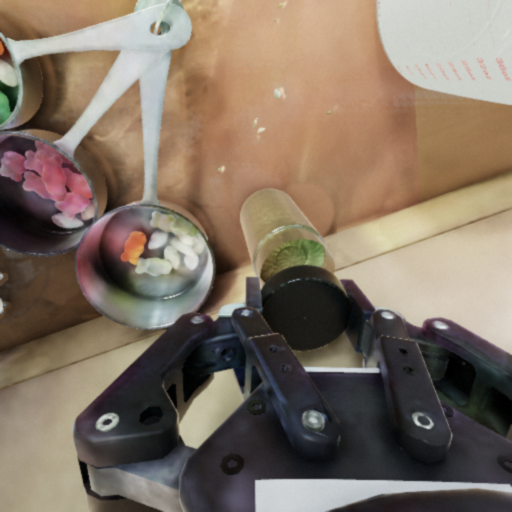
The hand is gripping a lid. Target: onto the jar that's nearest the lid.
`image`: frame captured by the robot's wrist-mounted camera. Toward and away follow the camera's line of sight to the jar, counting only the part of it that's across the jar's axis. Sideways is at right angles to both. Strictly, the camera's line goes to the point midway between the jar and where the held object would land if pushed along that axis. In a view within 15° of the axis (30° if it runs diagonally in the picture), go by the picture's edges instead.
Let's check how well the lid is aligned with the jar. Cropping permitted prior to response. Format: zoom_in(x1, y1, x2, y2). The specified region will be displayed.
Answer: zoom_in(230, 220, 390, 380)
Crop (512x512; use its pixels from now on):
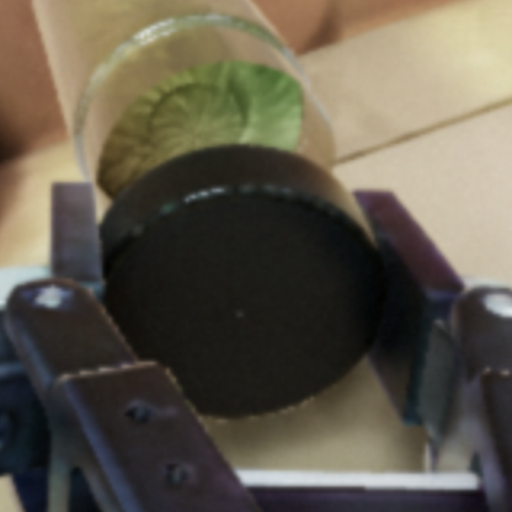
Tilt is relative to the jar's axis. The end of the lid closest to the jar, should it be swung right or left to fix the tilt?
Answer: It should be swung left.
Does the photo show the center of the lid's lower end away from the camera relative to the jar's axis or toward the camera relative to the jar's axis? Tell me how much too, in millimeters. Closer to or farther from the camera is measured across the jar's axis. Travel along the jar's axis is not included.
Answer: Away, 11.0 mm
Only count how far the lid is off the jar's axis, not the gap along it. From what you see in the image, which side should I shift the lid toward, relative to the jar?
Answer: The right
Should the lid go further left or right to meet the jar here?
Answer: right
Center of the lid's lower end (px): (227, 263)
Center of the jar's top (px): (197, 134)
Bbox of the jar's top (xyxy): [92, 37, 301, 223]
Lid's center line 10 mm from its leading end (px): (237, 303)
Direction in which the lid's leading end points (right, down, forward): [-0.02, -0.48, 0.88]
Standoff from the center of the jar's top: 21.4 mm
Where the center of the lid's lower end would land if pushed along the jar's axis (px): (195, 192)
